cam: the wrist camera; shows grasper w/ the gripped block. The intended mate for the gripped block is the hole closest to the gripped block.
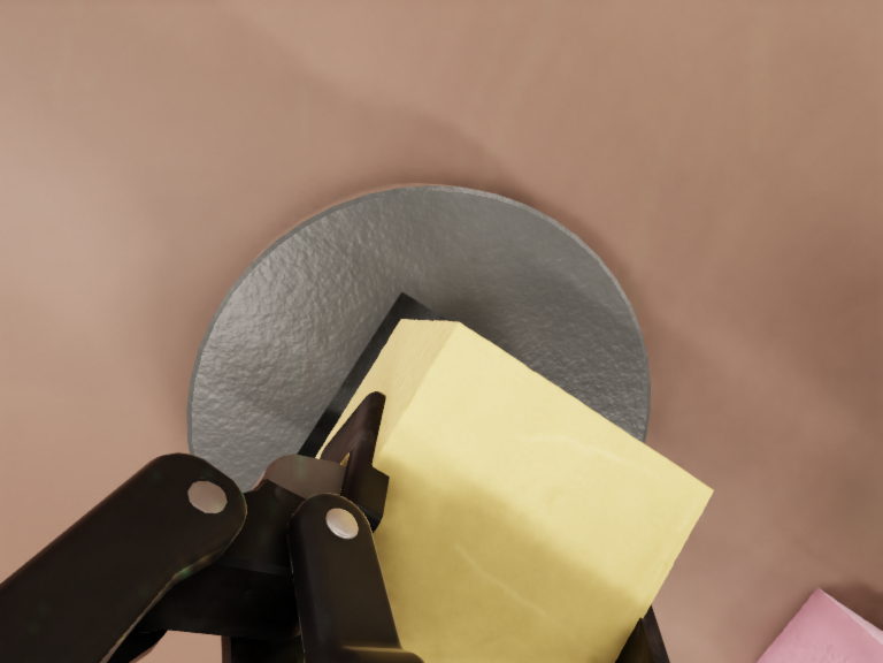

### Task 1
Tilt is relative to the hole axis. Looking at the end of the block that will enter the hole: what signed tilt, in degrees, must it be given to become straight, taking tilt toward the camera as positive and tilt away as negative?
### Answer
10°
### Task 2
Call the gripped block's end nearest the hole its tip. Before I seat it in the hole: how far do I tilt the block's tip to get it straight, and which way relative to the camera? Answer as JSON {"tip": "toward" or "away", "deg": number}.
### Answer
{"tip": "toward", "deg": 10}
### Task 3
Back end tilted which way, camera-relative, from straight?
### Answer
Toward the camera.
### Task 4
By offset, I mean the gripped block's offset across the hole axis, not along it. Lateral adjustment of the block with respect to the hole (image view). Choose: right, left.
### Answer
Right
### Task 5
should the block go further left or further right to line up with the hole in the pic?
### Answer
further right
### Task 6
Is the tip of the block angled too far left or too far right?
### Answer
Too far left
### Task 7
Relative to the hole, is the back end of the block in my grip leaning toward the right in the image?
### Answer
Yes
